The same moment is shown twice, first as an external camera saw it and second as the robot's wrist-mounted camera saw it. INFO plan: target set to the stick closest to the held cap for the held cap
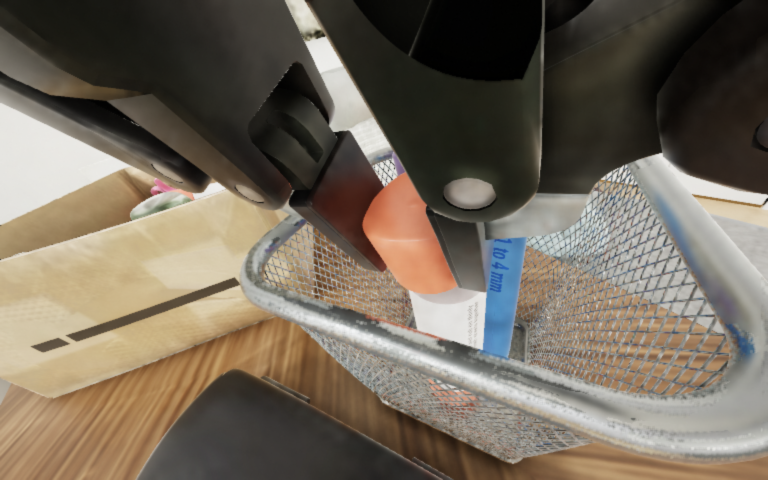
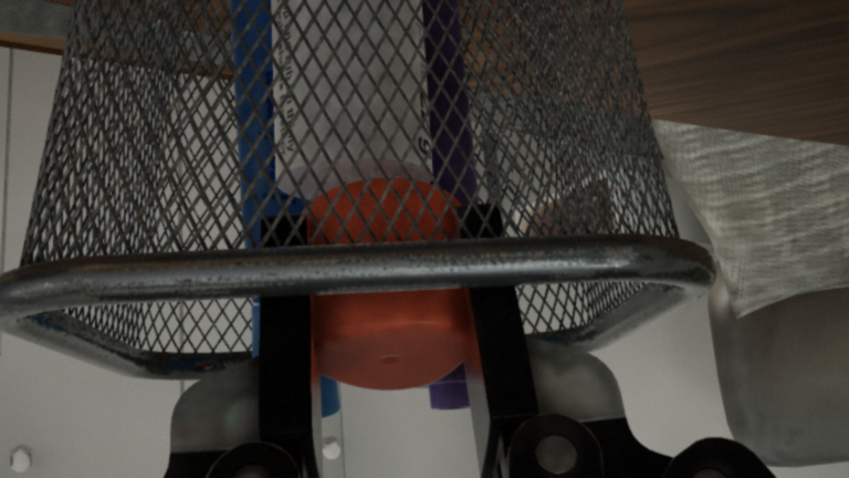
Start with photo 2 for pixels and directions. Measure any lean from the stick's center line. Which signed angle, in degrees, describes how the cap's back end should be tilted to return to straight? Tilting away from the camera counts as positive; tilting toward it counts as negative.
+17°
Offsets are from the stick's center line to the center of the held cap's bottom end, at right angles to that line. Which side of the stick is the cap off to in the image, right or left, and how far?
Right, 4.2 mm
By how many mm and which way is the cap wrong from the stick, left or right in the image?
4.2 mm right
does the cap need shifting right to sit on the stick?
no
